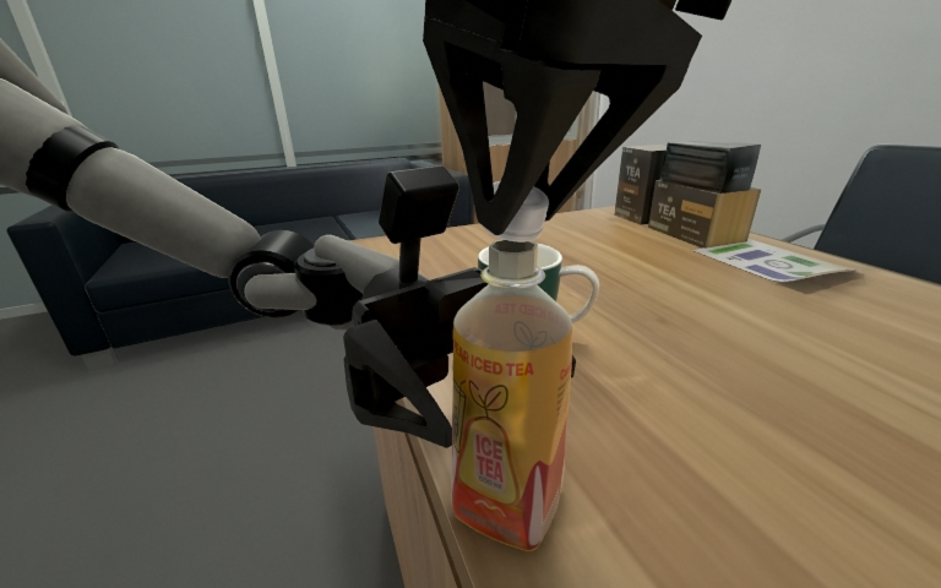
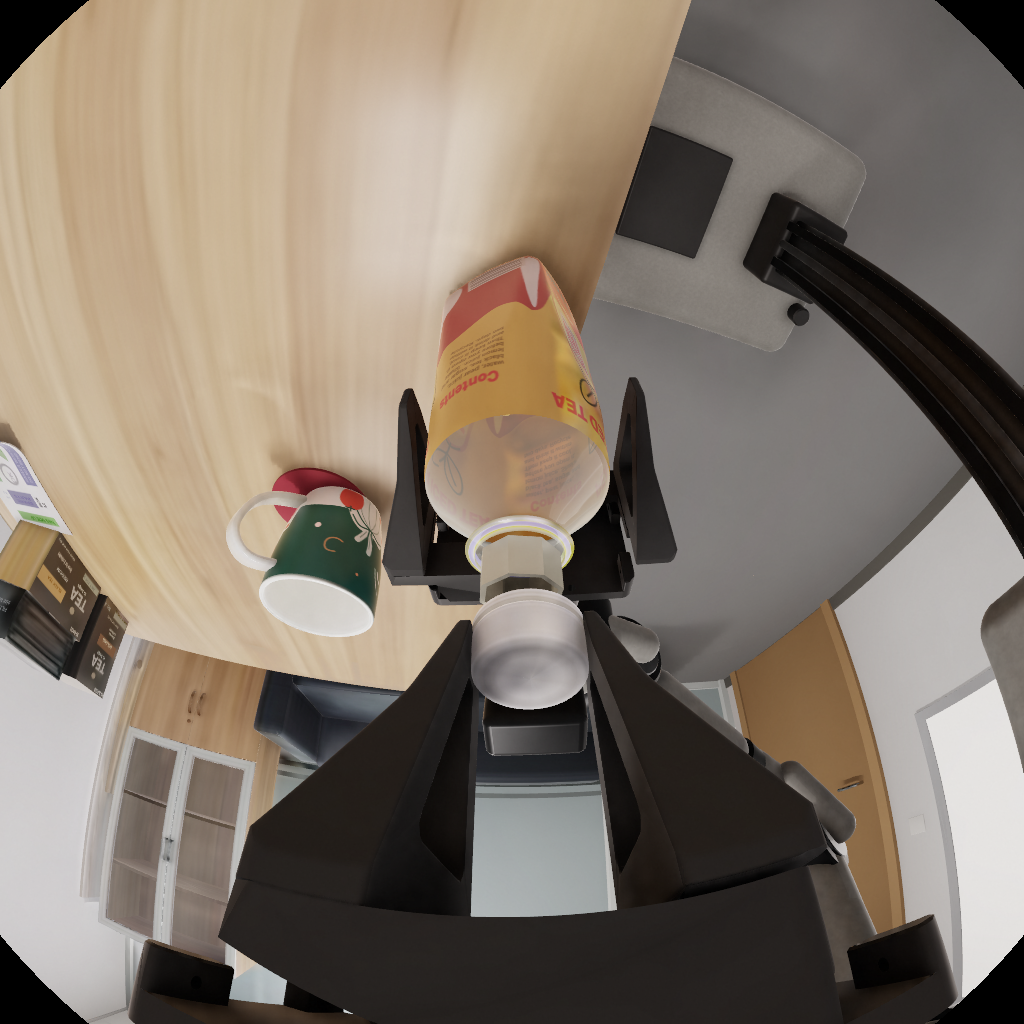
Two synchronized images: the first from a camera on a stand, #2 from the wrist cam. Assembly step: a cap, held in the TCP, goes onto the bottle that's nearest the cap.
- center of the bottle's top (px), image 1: [513, 245]
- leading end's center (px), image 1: [510, 224]
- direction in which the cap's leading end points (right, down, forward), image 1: [-0.16, 0.76, 0.63]
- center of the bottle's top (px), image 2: [521, 596]
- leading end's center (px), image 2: [528, 631]
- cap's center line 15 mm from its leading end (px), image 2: [530, 675]
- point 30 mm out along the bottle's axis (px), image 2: [523, 699]
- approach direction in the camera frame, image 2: [-0.01, -0.75, 0.66]
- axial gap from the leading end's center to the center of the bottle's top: 1.09 cm
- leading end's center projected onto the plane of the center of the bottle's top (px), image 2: [527, 596]
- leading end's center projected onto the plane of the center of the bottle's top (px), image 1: [510, 246]
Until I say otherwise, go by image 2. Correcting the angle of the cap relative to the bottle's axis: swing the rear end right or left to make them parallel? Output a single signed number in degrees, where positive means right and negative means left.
0
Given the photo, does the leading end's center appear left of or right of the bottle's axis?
right
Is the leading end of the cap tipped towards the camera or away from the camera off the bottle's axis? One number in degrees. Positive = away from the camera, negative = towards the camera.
18
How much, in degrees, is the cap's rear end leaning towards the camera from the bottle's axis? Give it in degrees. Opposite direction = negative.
18
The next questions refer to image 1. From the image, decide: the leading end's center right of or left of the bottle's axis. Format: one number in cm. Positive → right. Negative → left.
-0.14
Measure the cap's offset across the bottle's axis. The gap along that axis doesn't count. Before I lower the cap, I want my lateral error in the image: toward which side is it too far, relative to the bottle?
The left.
